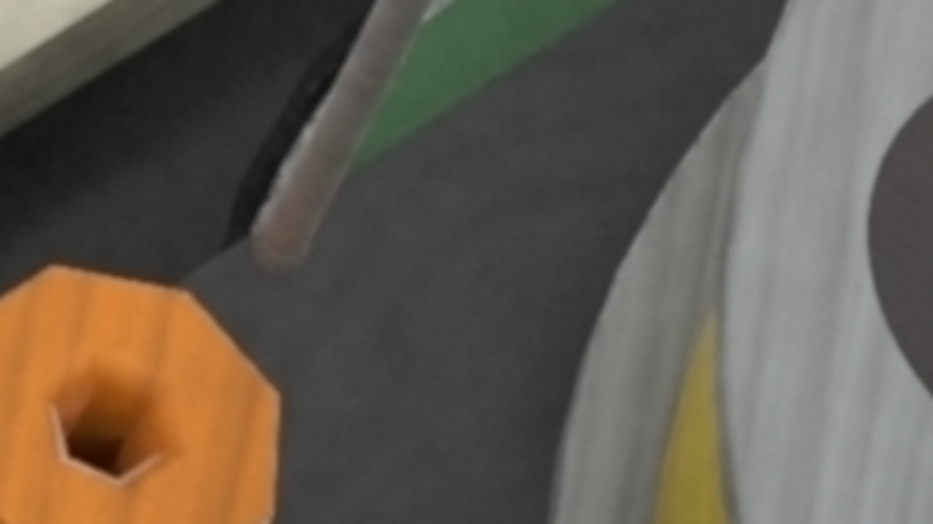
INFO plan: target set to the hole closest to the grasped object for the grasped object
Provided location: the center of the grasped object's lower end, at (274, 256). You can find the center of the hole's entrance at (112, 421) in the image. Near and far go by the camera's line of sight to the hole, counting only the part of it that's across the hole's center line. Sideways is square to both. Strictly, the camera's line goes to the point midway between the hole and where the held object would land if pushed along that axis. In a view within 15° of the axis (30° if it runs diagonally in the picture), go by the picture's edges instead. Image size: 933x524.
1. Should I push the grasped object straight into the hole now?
Not yet. Swing the grasped object's back end 5 deg further from the camera, pivoting on its lower end. Shift the grasped object 4 mm to the left and 7 mm nearer to the camera. Then push it straight in.
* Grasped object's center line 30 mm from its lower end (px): (390, 30)
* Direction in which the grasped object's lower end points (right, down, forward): [-0.19, 0.45, 0.87]
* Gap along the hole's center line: 15 mm
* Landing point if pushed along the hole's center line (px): (209, 371)
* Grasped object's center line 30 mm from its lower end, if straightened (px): (417, 5)
